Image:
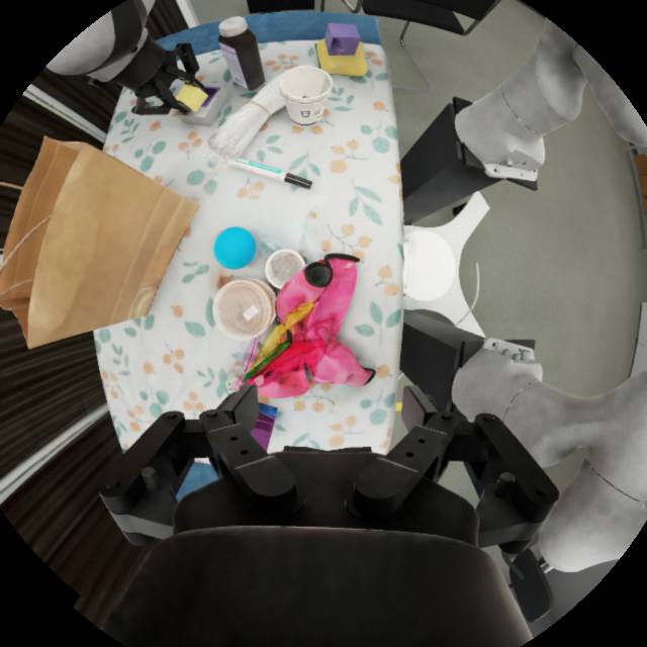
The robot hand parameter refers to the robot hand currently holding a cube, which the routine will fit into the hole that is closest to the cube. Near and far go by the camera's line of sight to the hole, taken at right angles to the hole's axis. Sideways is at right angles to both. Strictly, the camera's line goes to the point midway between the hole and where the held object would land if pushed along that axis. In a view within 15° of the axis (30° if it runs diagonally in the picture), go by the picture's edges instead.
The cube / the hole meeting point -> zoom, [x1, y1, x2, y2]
[150, 50, 260, 160]
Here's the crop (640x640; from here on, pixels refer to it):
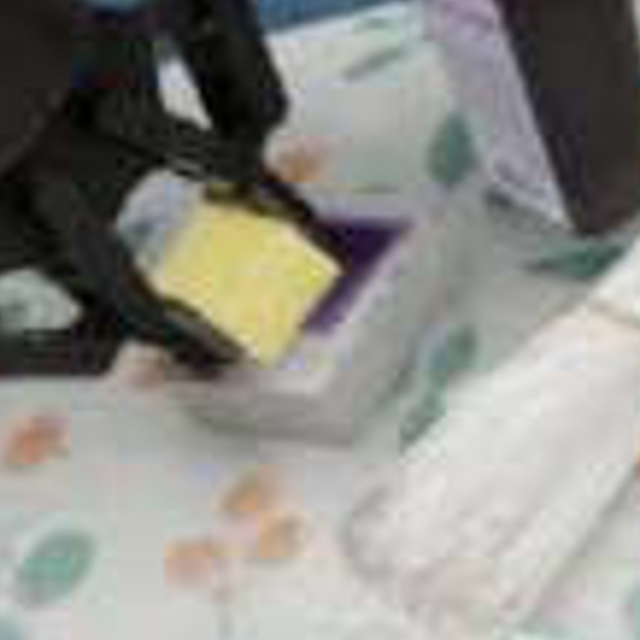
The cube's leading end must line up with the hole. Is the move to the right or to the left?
Right
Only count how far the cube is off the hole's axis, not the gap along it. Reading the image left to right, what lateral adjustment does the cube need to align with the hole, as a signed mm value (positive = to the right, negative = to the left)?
+16 mm
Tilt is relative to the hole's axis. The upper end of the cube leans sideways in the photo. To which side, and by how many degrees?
Left, 10°
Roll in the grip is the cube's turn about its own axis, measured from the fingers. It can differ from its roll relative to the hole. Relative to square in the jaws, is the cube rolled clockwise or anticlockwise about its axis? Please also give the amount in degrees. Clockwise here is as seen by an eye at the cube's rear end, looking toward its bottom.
0°
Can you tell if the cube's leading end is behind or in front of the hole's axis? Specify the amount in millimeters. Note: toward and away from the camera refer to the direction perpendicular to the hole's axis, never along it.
Can't tell exactly from this view: somewhere between 17 mm in front and 4 mm in front. A closer look or another angle would help.
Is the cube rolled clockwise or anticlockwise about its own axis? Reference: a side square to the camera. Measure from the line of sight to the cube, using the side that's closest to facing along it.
Anticlockwise
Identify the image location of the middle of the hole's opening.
(308, 270)
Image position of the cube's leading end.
(266, 303)
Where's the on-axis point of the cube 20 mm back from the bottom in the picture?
(233, 278)
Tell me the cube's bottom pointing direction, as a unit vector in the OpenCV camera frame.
[0.07, -0.31, 0.95]
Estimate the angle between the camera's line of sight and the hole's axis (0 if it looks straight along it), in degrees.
47°
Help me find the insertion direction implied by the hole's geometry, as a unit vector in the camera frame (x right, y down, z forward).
[-0.05, -0.17, 0.98]
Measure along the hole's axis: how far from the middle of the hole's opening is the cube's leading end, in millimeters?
Hard to tell at this size: probably 0 to 52 mm. A closer look would settle it.
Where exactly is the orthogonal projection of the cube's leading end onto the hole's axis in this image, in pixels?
(304, 262)
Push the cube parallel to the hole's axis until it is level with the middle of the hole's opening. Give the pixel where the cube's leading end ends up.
(271, 311)
